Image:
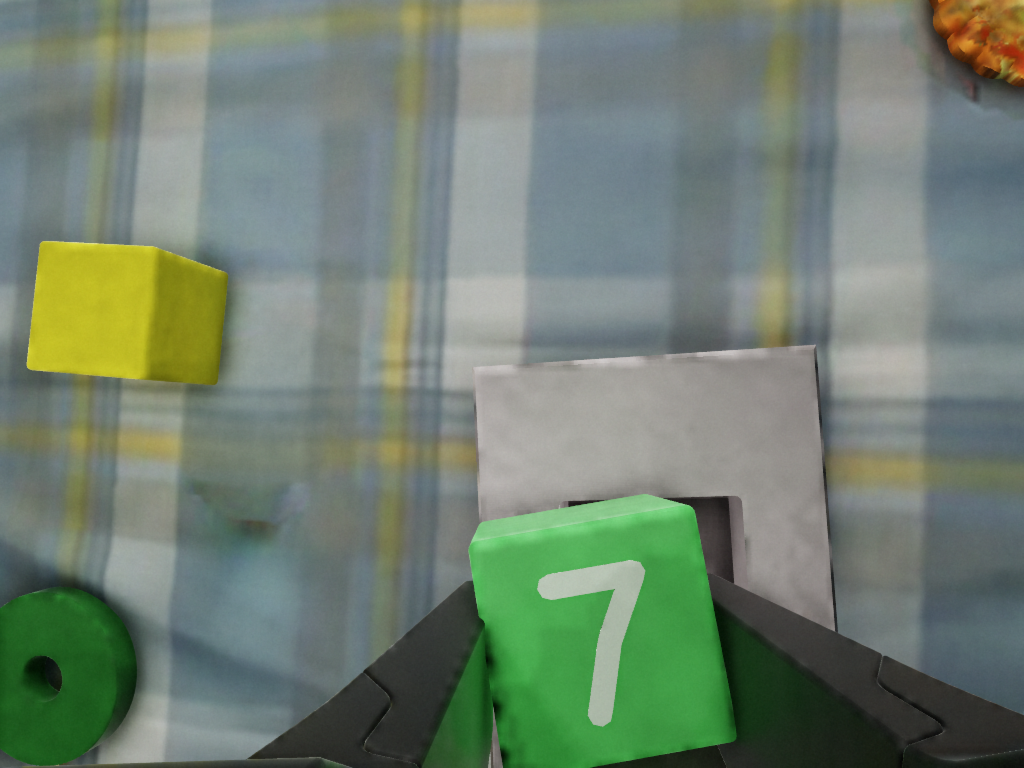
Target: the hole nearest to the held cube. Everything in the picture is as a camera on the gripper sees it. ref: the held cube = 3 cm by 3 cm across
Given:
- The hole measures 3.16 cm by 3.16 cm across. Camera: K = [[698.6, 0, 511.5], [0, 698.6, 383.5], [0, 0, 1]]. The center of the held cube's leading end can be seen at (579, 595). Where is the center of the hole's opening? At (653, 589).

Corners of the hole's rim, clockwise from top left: (558, 501), (741, 495), (754, 683), (568, 681)
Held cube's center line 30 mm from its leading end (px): (602, 642)
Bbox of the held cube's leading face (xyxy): [477, 492, 682, 702]
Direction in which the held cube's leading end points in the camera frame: [0.00, 0.10, 0.99]
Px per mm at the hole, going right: 5.9
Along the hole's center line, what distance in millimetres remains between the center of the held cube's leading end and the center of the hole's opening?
Unclear when looking along the axis: about 0 to 12 mm. A look from the side would help.
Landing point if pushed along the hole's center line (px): (581, 587)
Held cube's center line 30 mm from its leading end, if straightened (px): (561, 654)
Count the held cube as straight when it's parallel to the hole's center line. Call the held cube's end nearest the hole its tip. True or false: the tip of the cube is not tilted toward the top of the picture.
True
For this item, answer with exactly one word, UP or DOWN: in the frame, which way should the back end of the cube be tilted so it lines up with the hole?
DOWN
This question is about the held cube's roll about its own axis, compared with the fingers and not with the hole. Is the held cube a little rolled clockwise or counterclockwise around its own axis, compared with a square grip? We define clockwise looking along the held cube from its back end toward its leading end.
Counterclockwise
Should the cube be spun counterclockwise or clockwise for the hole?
Clockwise
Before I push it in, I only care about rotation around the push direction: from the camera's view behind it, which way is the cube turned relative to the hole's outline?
Counterclockwise
